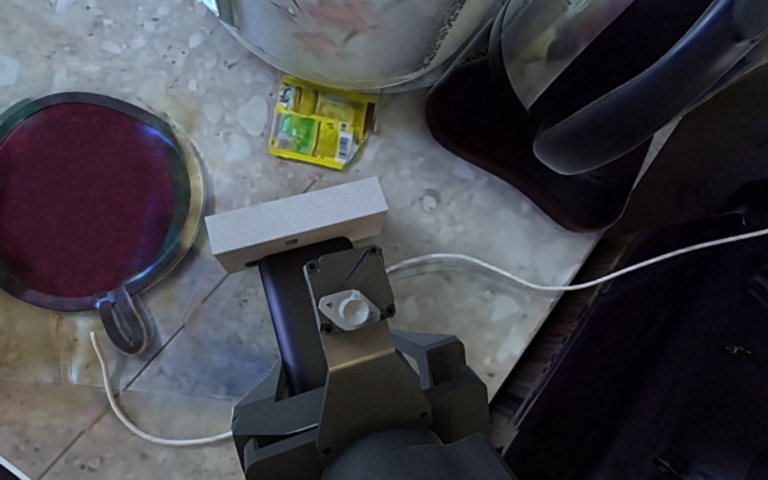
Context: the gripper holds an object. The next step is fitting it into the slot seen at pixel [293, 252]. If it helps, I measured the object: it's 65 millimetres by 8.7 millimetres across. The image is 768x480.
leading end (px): [303, 246]
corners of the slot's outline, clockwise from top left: [243, 263], [340, 237], [340, 242], [246, 268]
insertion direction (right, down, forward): [-0.32, -0.91, 0.28]
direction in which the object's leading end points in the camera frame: [-0.32, -0.90, 0.30]
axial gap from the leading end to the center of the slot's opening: 0.0001 m
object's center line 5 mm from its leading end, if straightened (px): [305, 253]
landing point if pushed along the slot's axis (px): [303, 246]
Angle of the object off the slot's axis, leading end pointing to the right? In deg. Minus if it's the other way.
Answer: 0
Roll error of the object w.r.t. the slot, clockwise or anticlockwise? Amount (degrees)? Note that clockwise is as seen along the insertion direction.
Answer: clockwise, 1°
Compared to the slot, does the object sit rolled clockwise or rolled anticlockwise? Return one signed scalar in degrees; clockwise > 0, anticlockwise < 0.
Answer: +1
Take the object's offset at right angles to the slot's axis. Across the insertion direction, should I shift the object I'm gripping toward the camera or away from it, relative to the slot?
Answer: I should shift it away from the camera.
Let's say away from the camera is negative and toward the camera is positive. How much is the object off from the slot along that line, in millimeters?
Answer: +7.4 mm
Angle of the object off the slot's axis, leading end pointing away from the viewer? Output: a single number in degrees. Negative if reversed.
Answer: +1
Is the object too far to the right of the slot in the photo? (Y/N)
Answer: Y
